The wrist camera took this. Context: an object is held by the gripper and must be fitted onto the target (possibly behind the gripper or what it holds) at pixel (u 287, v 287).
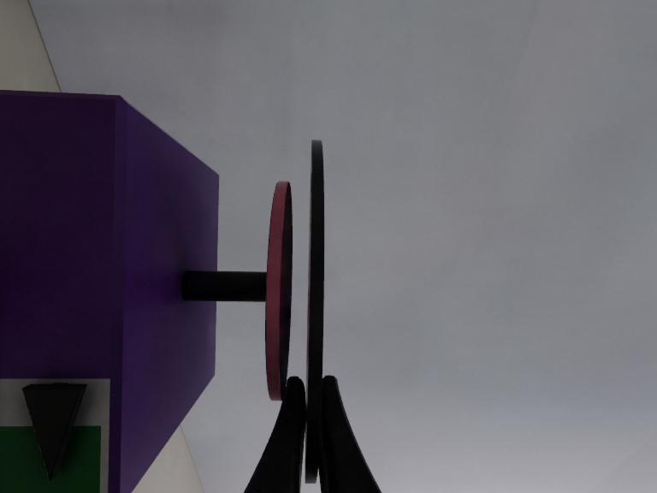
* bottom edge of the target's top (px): (284, 397)
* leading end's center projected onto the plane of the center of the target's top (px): (290, 299)
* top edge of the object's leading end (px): (311, 153)

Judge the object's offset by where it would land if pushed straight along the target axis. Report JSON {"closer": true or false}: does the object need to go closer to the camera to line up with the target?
{"closer": true}

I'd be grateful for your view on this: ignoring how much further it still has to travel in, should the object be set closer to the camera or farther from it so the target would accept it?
closer
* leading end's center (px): (308, 299)
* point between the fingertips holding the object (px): (310, 393)
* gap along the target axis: 8.6 mm

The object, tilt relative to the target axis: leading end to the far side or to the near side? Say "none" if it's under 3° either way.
none
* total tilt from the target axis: 0°
